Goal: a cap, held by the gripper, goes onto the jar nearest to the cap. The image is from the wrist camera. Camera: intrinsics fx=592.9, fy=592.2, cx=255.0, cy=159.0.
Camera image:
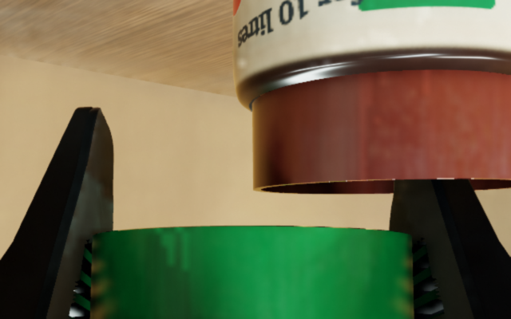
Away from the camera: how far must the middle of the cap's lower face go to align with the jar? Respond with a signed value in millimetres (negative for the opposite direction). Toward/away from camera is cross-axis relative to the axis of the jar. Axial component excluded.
0
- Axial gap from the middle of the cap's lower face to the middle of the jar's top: 10 mm
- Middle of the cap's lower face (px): (252,237)
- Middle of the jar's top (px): (391,188)
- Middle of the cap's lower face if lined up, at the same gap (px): (392,236)
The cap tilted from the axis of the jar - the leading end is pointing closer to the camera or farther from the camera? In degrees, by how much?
Farther, 5°
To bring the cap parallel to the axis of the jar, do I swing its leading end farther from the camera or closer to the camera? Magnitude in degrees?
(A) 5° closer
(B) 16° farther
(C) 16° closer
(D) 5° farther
A
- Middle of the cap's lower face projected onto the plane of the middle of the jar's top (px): (251,190)
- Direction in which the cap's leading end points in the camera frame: [0.00, -0.98, 0.19]
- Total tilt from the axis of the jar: 5°
